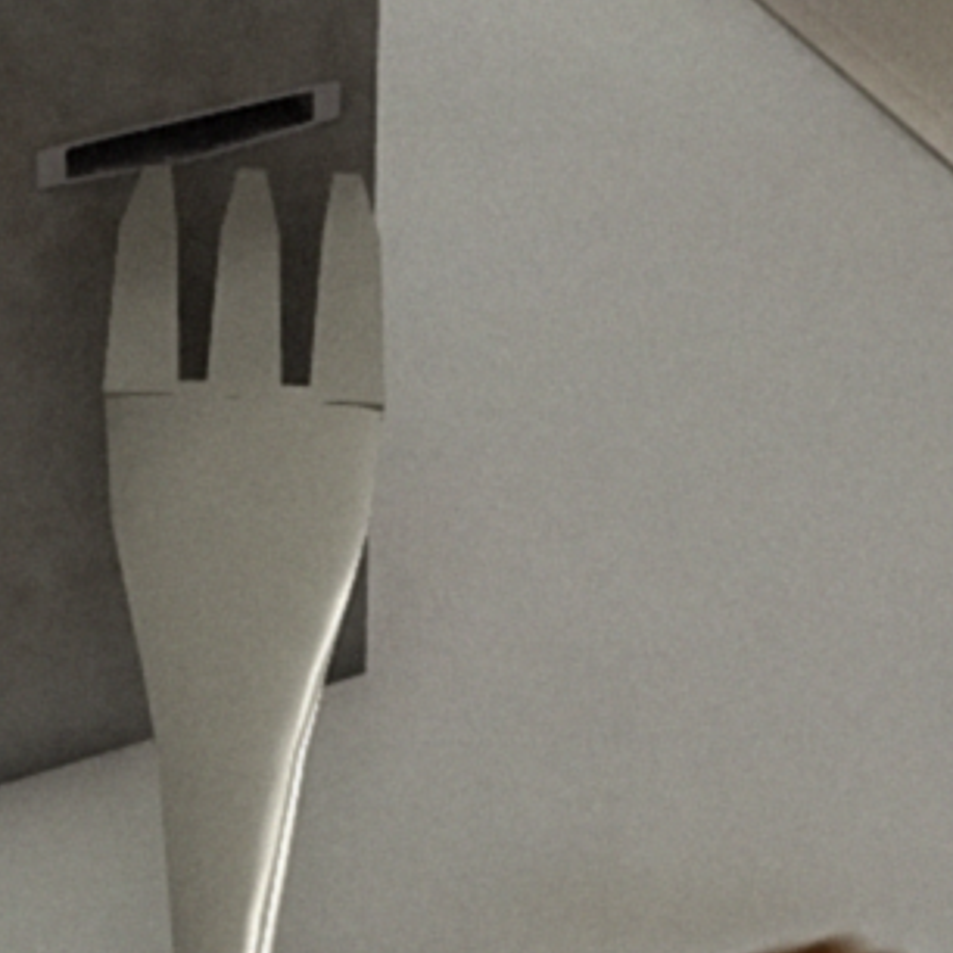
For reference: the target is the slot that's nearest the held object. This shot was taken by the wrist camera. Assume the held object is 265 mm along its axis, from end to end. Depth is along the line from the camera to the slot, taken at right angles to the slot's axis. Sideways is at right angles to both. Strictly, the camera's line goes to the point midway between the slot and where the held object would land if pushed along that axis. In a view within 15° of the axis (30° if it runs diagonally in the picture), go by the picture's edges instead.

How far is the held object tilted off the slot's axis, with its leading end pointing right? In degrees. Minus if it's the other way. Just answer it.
27
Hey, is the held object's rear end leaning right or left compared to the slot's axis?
left
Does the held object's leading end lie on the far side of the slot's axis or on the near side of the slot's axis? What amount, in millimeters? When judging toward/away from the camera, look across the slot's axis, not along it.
1 mm to the far side
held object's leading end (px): (252, 177)
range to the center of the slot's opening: 16.7 cm
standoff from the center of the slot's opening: 5 mm
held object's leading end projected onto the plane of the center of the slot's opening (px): (220, 134)
